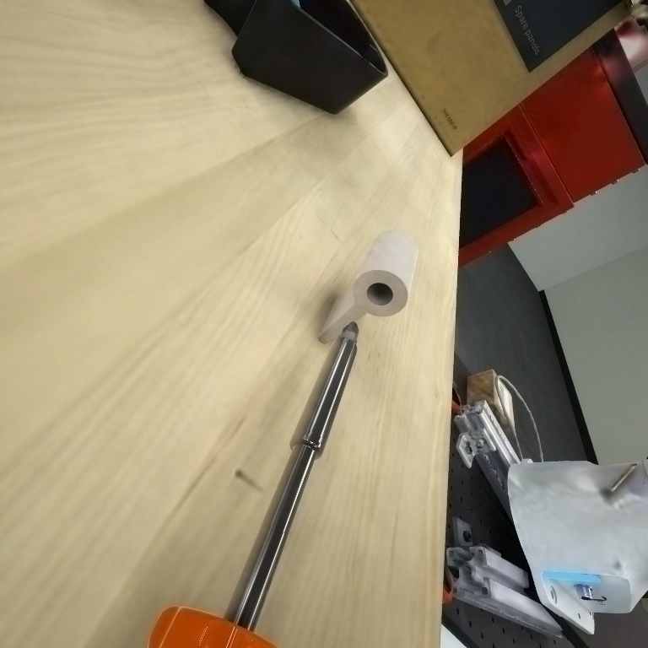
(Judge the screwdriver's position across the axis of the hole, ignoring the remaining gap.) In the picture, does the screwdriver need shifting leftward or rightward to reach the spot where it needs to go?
It needs shifting rightward.
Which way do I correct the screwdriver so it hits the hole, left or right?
right
